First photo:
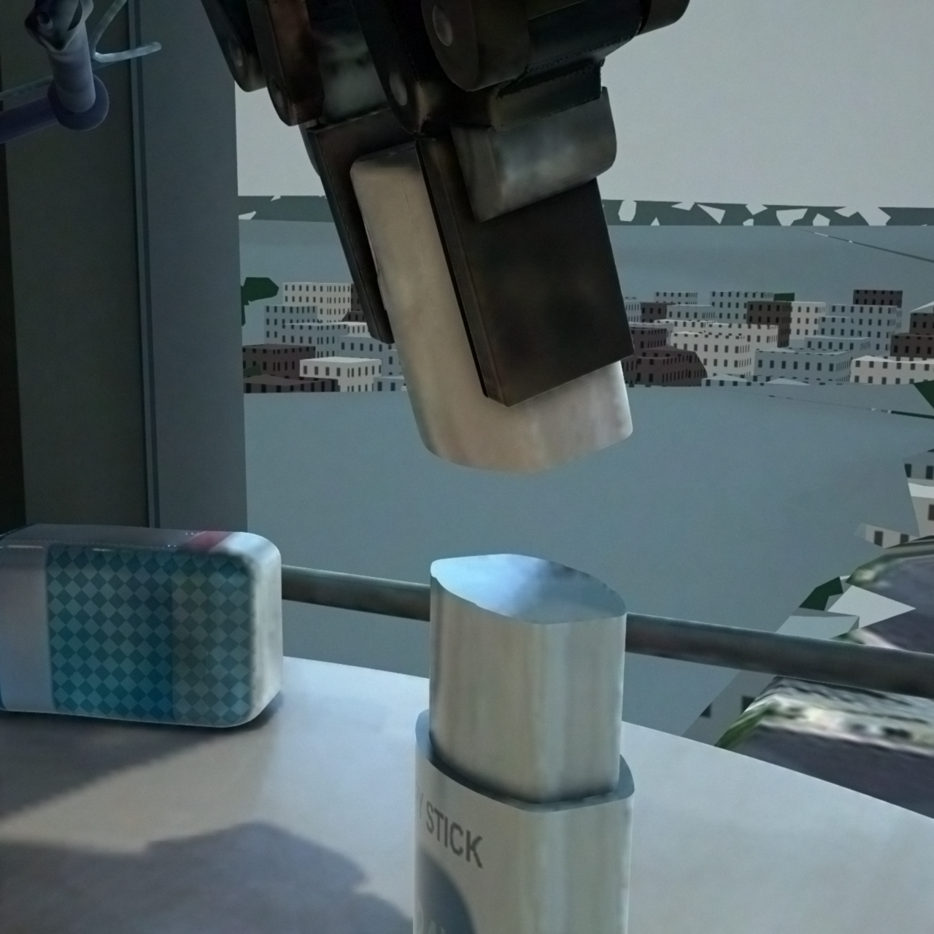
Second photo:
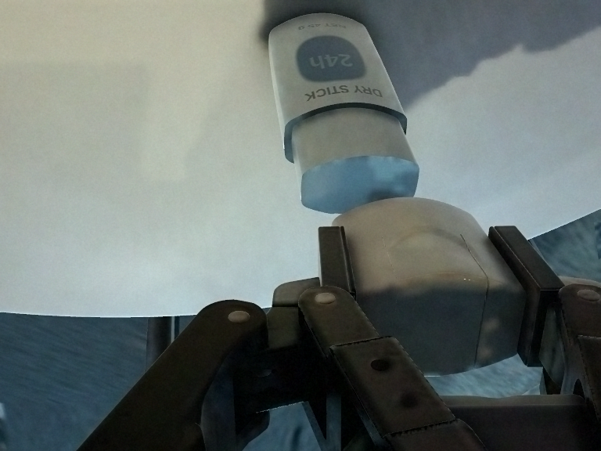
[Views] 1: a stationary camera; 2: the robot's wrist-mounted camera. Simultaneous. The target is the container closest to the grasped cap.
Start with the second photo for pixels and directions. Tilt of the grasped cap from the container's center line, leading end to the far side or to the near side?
far side
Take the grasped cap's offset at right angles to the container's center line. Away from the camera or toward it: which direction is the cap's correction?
Toward the camera.
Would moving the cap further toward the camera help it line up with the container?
Yes
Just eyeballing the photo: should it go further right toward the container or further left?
It should go further left.
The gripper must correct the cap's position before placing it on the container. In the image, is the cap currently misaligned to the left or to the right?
To the right
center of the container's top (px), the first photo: x=522, y=583
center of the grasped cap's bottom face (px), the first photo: x=520, y=424
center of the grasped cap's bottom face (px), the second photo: x=402, y=241
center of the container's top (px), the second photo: x=360, y=186
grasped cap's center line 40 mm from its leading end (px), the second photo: x=431, y=316
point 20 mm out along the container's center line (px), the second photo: x=372, y=228
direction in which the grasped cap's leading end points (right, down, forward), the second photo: [-0.03, -0.44, 0.90]
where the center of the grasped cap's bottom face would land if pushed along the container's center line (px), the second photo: x=385, y=192
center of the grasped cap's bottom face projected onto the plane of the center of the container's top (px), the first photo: x=516, y=568
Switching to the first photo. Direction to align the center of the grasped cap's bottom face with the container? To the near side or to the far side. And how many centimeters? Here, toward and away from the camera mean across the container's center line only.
near side, 0.9 cm
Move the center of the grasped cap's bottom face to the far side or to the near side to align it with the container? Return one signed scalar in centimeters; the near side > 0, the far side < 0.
0.9
